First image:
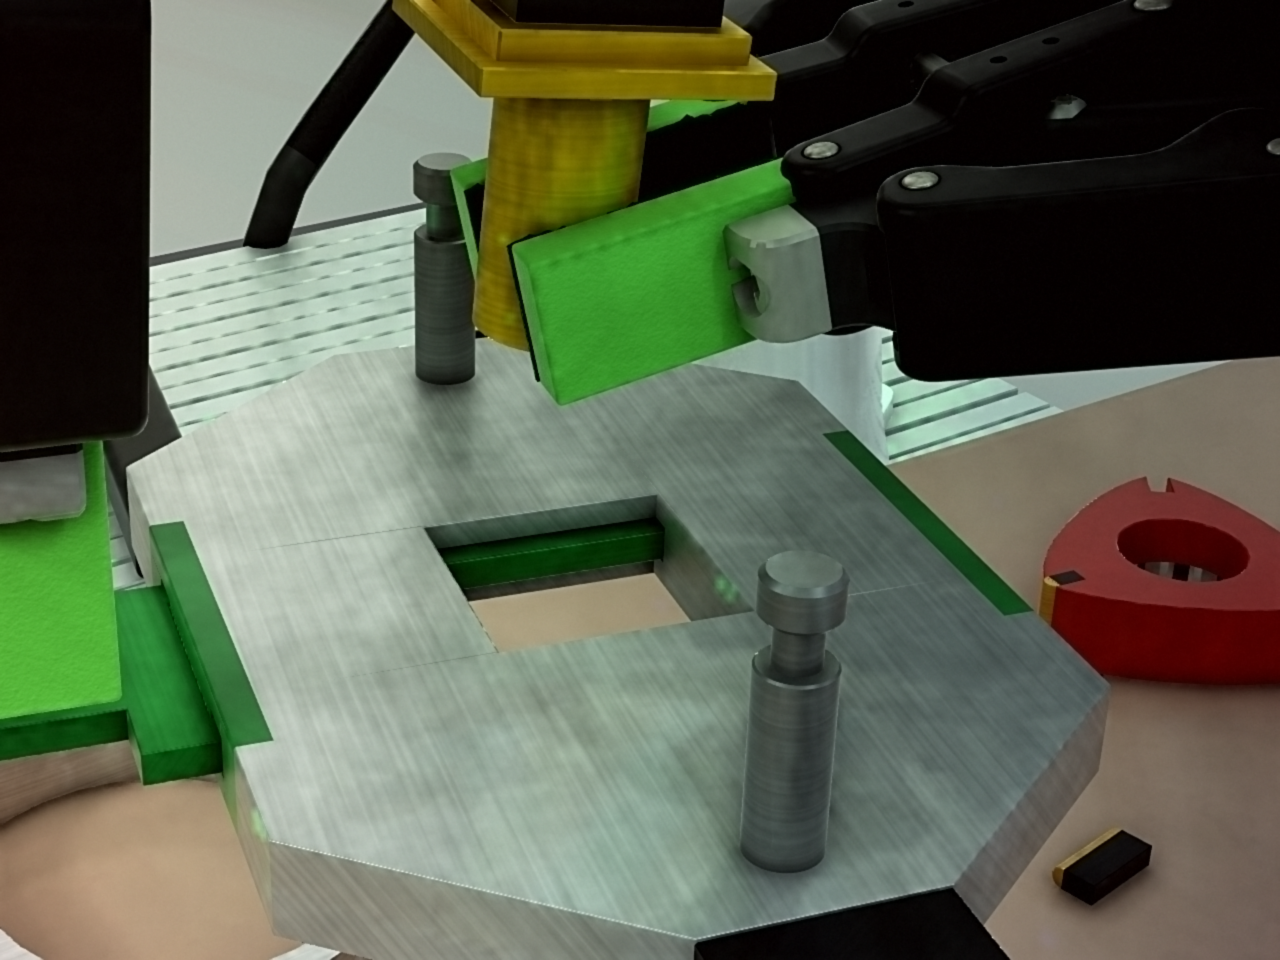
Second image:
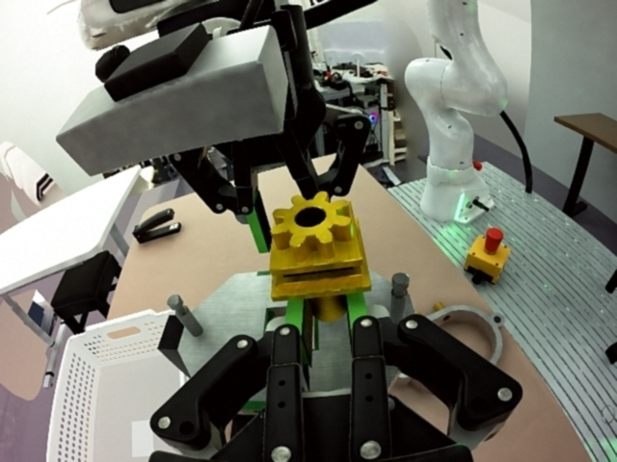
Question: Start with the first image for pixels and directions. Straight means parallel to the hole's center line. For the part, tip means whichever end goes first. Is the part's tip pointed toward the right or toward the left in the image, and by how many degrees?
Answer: Toward the left, 5°
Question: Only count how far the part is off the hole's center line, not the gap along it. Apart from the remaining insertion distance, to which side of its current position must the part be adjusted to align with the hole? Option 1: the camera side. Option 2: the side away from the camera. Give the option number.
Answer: 1
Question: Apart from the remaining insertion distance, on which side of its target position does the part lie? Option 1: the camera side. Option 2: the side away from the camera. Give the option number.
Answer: 2
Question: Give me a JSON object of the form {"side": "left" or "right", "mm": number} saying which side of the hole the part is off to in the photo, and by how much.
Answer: {"side": "left", "mm": 6.1}
